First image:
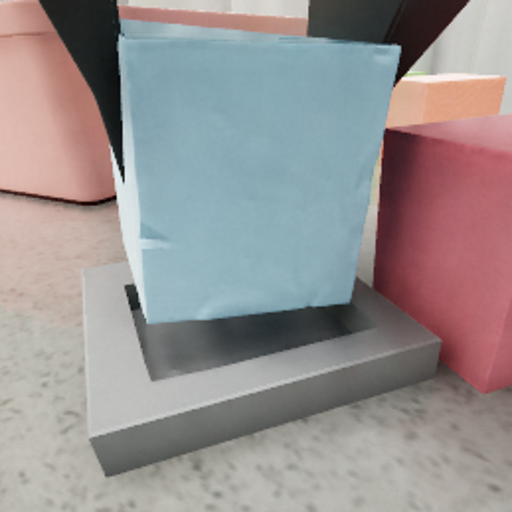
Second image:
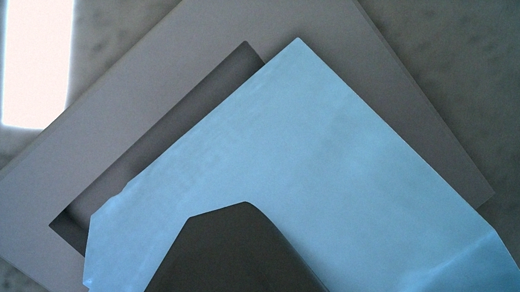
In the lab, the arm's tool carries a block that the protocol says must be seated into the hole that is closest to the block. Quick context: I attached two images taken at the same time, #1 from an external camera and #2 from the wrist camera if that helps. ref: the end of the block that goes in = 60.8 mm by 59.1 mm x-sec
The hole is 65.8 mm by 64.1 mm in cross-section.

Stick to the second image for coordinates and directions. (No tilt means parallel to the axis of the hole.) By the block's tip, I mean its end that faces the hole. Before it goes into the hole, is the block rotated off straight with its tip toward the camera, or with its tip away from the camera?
It's rotated with its tip toward the camera.
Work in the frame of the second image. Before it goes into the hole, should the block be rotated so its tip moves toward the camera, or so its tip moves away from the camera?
It should be rotated so its tip moves away from the camera.
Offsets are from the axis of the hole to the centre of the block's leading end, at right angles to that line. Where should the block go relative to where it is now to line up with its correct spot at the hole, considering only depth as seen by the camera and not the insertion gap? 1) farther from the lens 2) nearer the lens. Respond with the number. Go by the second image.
1
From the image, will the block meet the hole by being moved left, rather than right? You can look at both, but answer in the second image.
Yes
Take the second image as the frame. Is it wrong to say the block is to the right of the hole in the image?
No
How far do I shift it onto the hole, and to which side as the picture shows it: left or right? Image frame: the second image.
9.5 mm to the left
